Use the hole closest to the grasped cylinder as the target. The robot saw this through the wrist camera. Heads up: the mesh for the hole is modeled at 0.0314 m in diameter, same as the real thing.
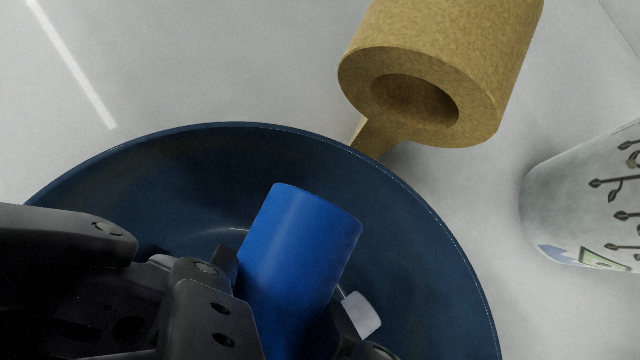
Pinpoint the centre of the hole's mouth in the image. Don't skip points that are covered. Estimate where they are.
(413, 103)
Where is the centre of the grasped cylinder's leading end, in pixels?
(318, 205)
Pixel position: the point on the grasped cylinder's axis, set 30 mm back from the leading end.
(272, 299)
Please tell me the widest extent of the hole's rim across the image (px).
94 px
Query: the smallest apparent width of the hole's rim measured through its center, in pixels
47 px
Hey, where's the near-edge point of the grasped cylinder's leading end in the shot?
(319, 196)
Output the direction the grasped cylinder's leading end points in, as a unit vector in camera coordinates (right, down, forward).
[0.43, -0.88, 0.21]
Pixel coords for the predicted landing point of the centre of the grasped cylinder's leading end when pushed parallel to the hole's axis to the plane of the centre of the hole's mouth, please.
(379, 78)
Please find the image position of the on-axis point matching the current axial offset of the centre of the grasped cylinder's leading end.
(357, 228)
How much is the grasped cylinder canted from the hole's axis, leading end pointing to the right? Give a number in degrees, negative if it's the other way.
1
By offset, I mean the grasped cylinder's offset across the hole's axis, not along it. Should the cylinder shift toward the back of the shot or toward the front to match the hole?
Toward the back
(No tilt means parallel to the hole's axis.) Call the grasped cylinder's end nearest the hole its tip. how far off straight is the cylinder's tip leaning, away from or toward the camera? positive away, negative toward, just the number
-4°
